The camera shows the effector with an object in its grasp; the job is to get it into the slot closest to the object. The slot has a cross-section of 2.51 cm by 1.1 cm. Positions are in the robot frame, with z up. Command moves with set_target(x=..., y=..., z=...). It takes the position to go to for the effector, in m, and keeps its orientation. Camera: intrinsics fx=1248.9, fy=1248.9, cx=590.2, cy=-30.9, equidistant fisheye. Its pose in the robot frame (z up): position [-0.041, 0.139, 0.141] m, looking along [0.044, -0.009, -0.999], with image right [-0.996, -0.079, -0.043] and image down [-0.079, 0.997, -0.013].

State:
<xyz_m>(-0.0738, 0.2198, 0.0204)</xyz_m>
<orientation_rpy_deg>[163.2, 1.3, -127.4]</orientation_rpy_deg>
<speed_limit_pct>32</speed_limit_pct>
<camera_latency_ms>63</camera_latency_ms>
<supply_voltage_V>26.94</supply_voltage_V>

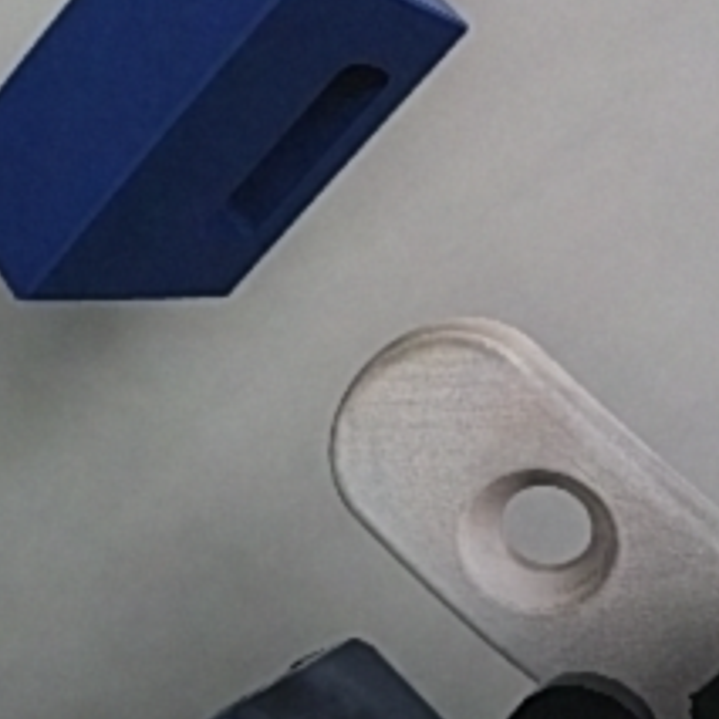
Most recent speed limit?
32%
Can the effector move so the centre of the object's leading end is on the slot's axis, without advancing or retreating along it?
set_target(x=-0.0788, y=0.2143, z=0.0186)
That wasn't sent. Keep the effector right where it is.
set_target(x=-0.0738, y=0.2198, z=0.0204)
